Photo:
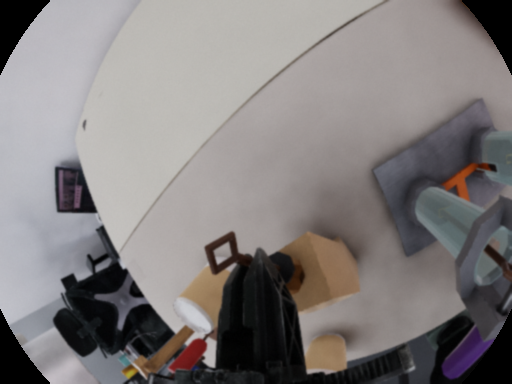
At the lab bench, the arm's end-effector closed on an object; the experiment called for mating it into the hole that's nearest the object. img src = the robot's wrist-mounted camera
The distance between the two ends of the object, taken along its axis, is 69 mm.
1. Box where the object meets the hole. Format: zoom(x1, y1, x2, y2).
zoom(150, 184, 350, 384)
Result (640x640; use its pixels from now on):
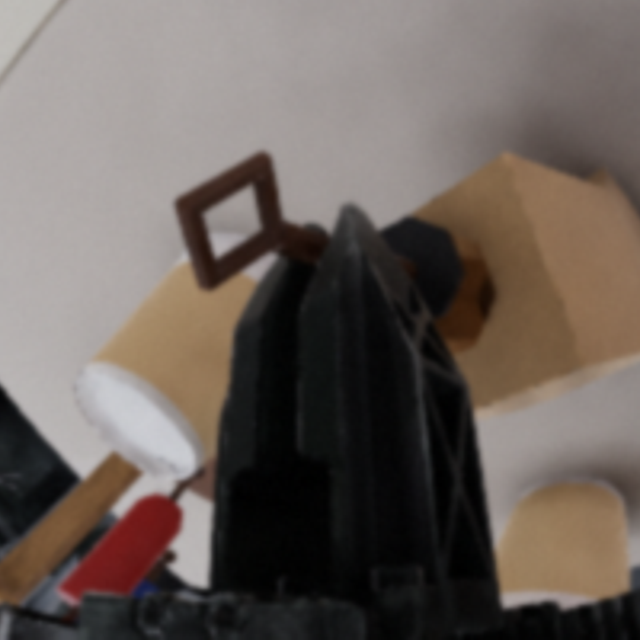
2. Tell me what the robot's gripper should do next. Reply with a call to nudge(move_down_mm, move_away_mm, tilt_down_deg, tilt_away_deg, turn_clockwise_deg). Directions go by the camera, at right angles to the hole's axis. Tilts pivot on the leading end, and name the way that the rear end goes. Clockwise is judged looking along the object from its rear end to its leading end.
nudge(4.3, -1.5, 4, 13, 0)
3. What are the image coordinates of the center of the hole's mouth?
(436, 295)
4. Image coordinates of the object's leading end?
(412, 274)
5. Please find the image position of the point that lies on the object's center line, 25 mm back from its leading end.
(352, 258)
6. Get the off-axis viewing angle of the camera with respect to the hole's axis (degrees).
38
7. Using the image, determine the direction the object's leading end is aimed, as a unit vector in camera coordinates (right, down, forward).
[0.54, 0.45, 0.71]
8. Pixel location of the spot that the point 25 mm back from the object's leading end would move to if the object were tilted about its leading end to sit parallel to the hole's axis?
(328, 263)
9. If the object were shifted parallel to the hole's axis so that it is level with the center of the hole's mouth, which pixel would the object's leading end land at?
(433, 276)
